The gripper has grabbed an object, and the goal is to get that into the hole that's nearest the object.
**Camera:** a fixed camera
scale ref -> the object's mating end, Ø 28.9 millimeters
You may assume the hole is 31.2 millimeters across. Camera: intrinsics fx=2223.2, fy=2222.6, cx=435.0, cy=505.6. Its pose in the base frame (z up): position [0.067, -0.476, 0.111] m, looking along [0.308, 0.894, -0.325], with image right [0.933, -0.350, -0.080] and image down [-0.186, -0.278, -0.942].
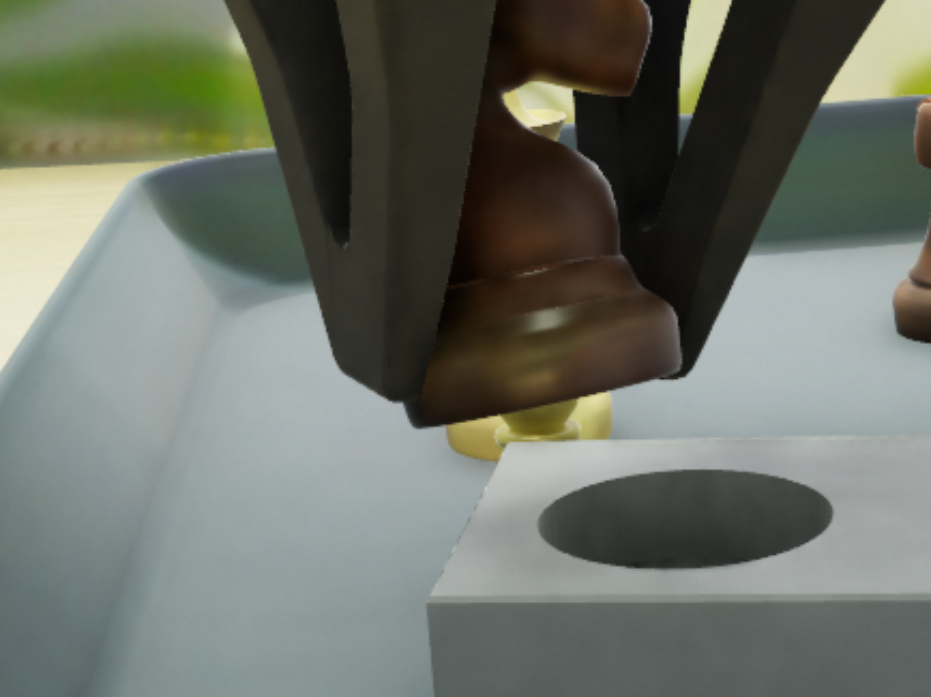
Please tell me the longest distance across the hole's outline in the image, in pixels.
296

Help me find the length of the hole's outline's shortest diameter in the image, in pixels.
99

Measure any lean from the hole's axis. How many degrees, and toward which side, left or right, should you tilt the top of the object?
9 degrees, right

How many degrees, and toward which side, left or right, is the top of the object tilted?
9 degrees, left

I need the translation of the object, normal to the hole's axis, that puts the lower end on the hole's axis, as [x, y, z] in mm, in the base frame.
[15.7, 2.3, 0.0]

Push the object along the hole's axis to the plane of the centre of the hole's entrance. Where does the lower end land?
[556, 551]

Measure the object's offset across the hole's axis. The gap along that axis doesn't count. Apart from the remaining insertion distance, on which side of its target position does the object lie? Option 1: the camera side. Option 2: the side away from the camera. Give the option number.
1

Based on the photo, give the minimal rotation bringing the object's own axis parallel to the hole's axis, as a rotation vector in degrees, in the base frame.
[16, 2, 0]

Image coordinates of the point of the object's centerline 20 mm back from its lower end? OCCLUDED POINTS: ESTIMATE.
[504, 204]

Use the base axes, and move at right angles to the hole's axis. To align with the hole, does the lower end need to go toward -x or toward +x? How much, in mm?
15.7 mm +x

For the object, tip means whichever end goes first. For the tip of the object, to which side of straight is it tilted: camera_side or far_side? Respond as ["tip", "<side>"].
["tip", "camera_side"]

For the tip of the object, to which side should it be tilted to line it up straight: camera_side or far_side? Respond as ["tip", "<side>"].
["tip", "far_side"]

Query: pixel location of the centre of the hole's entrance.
[684, 516]

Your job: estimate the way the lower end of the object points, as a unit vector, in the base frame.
[0.04, -0.28, -0.96]

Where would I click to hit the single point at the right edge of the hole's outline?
[832, 508]

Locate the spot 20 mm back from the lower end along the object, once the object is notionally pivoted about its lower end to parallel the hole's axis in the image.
[533, 204]

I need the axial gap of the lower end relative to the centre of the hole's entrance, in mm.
16.2

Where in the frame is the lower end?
[546, 400]

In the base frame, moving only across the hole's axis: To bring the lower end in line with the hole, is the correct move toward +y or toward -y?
+y
